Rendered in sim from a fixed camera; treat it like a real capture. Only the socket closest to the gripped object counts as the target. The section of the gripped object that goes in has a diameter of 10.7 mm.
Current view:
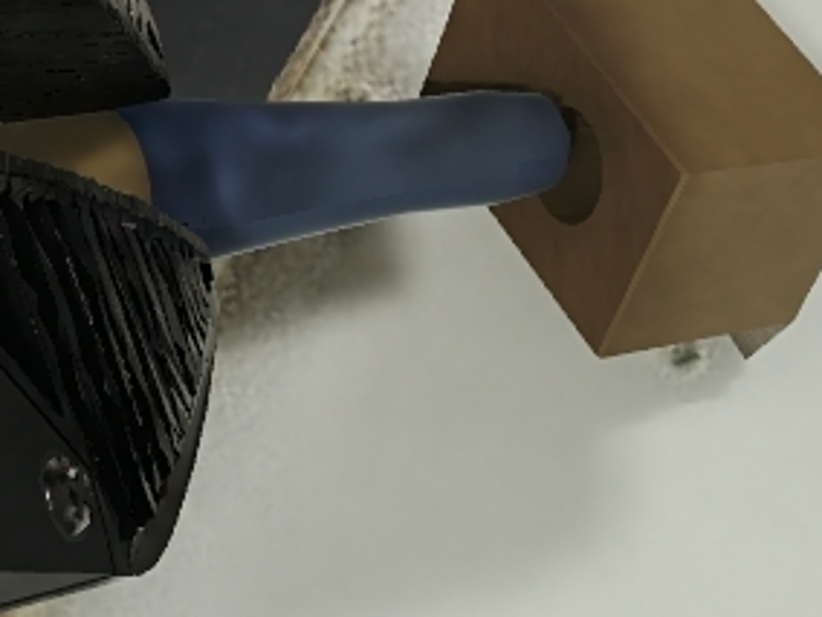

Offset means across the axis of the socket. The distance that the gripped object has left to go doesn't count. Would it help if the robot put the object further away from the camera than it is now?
Yes
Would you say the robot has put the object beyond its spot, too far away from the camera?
No
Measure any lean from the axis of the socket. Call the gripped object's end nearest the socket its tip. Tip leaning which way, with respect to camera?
Toward the camera.
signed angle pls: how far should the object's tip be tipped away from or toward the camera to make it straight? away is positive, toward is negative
+2°
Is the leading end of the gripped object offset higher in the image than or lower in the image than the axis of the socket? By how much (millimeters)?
2.5 mm higher
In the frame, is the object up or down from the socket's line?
It's up from the line in the frame.
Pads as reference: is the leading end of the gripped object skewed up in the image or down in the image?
Up
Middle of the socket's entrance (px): (566, 165)
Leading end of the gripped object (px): (557, 139)
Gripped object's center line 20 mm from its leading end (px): (374, 160)
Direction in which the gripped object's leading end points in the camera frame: [0.76, -0.14, 0.63]
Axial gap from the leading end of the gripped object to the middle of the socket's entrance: 2.0 mm
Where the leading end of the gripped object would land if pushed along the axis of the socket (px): (573, 138)
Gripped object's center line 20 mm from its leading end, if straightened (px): (378, 159)
